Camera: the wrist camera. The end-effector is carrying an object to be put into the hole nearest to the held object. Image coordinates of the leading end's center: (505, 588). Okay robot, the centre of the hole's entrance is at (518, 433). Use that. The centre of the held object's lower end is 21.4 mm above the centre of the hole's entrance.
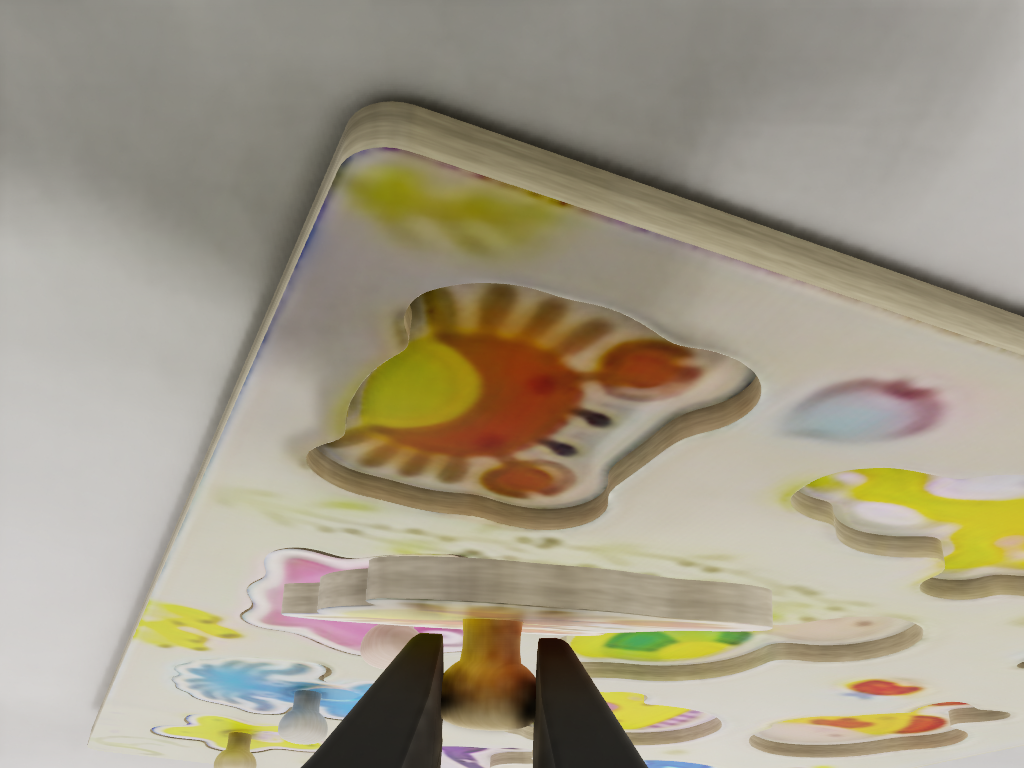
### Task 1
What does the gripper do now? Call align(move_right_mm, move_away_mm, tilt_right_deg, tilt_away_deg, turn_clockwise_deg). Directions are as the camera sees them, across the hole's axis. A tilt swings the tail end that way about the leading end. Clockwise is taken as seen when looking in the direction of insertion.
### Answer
align(0.4, 1.8, -1, -15, 0)
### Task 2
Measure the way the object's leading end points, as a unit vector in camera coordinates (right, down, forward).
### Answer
[0.05, -0.96, 0.28]
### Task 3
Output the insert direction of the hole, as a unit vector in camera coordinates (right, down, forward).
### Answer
[0.06, -0.86, 0.51]
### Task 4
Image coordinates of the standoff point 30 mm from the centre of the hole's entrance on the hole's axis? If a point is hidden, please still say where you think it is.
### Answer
(503, 667)
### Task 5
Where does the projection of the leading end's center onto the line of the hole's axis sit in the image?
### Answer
(508, 594)
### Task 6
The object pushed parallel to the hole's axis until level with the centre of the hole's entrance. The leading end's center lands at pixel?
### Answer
(515, 426)
